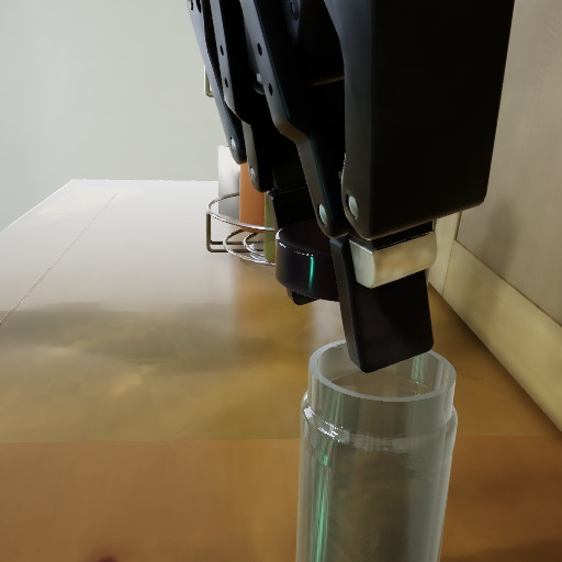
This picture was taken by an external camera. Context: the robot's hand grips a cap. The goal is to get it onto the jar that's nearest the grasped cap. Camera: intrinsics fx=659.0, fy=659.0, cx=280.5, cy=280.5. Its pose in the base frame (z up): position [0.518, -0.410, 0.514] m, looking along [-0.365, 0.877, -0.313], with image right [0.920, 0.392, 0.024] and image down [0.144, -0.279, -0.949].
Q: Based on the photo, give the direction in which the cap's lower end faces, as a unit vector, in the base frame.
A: [0.00, 0.02, -1.00]
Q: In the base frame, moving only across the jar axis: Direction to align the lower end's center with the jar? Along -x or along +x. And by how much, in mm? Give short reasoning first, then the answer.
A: Move right ≈ 10.1 mm, along [0.97, 0.25, 0.00]
Move to the far side ≈ -22.0 mm, along [-0.25, 0.97, 0.00]
x: 10.1 × 0.97 + -22.0 × -0.25 = 15.3 mm
Final answer: 15.3 mm +x
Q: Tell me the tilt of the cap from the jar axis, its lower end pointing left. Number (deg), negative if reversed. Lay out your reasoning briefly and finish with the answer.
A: Lower end at (350, 275)
10 mm back along its center line: (352, 242)
If it were straight, that would be at (352, 242)
The difference has a component of 0.2 px left
At about 3.53 px/mm, that's 0.2 / 3.53 = 0.1 mm
Its top leans asin(0.1 / 10) = 1° that way, so its lower end points right
Final answer: -1
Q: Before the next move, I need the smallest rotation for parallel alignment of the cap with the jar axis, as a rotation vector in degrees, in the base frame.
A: [-1, 0, 0]
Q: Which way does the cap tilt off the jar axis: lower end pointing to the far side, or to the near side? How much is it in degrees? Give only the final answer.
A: 1° to the far side
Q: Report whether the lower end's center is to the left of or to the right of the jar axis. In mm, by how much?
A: 10.1 mm left
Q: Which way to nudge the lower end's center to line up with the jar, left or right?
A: Right
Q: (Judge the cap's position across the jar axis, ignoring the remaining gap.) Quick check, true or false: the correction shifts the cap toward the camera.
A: True
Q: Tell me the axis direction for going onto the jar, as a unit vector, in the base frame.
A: [0.00, 0.00, -1.00]
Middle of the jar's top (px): (381, 366)
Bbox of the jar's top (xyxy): [308, 337, 454, 401]
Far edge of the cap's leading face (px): (354, 254)
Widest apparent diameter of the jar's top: 146 px
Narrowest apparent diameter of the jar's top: 61 px
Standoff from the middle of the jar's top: 17.5 mm
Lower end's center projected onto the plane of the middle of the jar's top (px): (347, 331)
